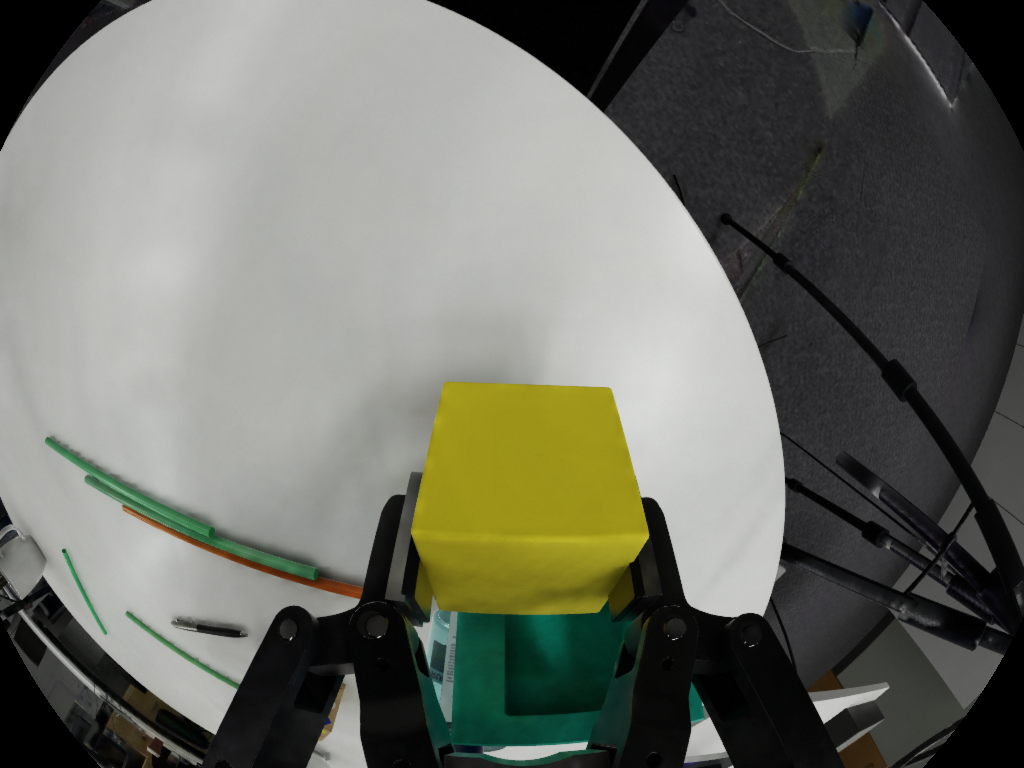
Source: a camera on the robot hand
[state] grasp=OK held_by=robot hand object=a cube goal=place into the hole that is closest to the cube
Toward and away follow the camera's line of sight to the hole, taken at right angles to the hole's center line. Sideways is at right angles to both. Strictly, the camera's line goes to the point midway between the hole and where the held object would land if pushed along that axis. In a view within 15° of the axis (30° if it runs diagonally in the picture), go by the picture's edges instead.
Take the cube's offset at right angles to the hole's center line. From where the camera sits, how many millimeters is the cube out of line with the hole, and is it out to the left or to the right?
30.1 mm, to the left
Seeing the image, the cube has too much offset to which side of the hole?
The left
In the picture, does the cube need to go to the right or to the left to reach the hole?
It needs to go to the right.
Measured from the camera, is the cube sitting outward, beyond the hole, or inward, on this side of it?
Outward
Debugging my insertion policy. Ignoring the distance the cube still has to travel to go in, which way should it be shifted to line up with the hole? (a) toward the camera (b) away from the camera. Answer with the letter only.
a
